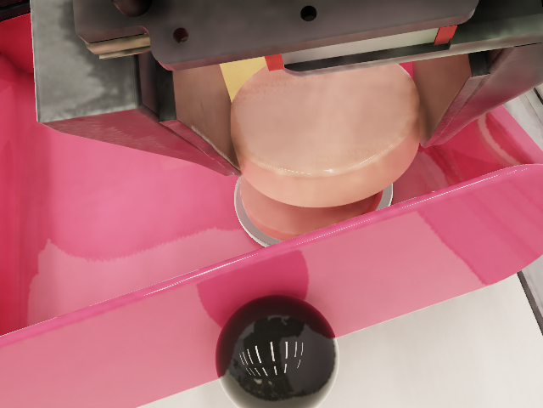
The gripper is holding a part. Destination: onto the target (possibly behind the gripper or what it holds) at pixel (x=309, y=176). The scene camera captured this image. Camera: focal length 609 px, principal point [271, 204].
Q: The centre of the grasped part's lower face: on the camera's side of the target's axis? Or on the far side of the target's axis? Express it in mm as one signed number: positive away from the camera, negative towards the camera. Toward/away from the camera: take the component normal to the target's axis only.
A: -5

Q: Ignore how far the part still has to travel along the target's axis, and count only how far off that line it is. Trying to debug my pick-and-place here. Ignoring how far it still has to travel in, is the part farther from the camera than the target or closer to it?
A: Closer

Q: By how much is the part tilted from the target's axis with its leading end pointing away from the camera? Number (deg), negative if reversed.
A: 0
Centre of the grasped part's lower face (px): [325, 136]
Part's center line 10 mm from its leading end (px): [322, 112]
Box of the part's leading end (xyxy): [235, 77, 419, 207]
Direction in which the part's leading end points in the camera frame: [0.17, 0.64, 0.75]

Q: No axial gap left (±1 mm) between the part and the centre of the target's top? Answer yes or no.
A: No
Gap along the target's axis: 21 mm
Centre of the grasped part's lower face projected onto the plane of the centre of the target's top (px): [332, 184]
